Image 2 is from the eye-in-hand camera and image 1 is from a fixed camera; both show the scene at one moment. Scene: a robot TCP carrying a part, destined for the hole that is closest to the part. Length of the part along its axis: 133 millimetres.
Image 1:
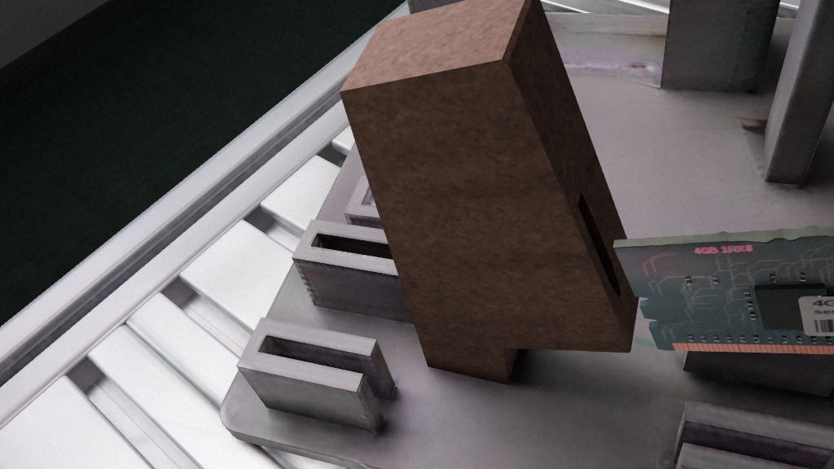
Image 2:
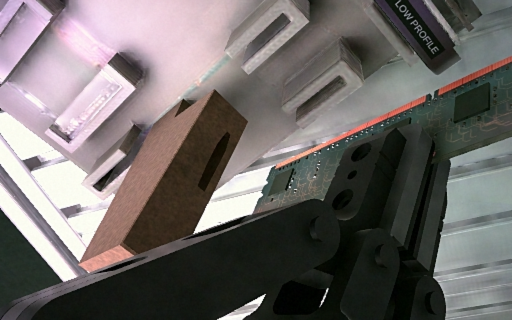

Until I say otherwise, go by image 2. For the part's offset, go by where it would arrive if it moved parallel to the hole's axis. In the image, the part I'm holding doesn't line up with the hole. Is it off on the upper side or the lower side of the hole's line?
lower
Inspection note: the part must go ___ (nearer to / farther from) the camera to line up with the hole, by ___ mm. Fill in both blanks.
Nearer to, 2 mm
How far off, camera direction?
2 mm too far from the camera.
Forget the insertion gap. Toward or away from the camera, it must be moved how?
Toward the camera
